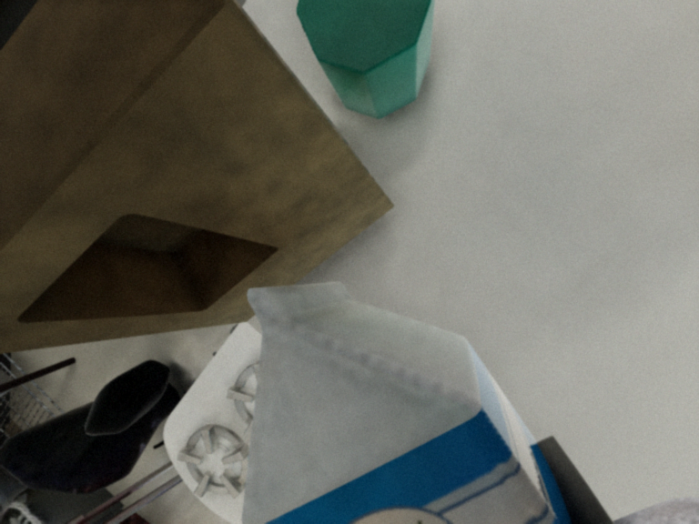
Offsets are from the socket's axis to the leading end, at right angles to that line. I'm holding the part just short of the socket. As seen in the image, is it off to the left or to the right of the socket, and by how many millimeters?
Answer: To the right, 22 mm
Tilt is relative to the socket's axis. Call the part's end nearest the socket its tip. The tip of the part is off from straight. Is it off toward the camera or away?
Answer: toward
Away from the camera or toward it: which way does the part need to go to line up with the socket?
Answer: away
